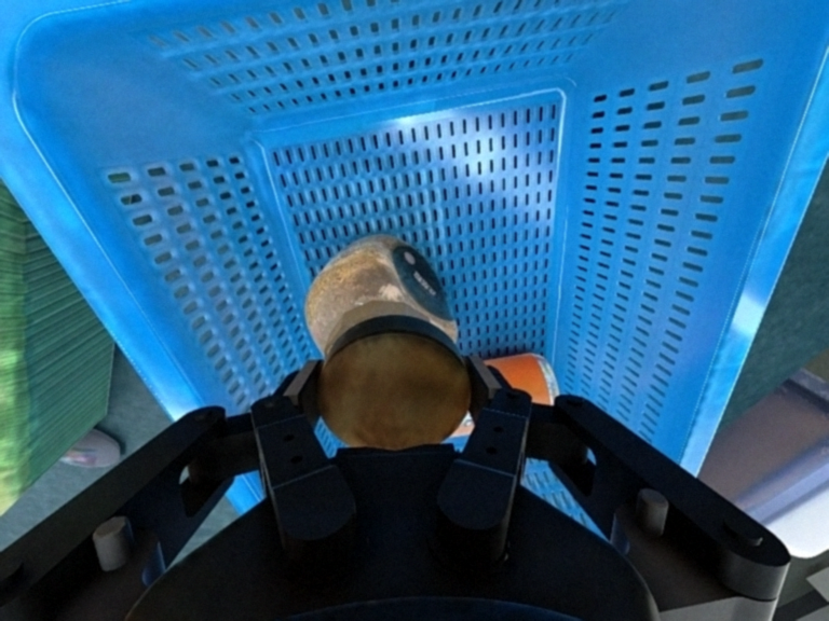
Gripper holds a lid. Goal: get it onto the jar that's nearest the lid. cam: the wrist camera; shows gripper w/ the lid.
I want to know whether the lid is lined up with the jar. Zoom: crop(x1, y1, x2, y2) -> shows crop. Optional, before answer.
crop(280, 260, 500, 480)
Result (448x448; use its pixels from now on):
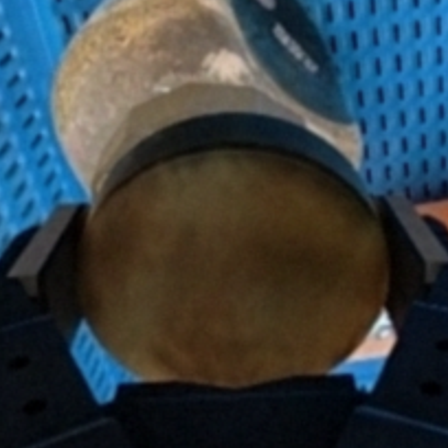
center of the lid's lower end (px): (234, 239)
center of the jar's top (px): (212, 216)
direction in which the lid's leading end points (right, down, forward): [-0.06, -0.39, 0.92]
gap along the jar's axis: 7.6 mm
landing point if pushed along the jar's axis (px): (233, 218)
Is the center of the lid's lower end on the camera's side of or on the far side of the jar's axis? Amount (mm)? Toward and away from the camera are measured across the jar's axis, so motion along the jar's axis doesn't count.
far side, 0.9 mm
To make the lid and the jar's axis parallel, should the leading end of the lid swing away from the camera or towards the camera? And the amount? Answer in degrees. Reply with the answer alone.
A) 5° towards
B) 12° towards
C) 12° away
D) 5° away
A
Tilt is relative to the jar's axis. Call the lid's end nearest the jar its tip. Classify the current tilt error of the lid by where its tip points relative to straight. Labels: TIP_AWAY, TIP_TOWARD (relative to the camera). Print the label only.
TIP_AWAY
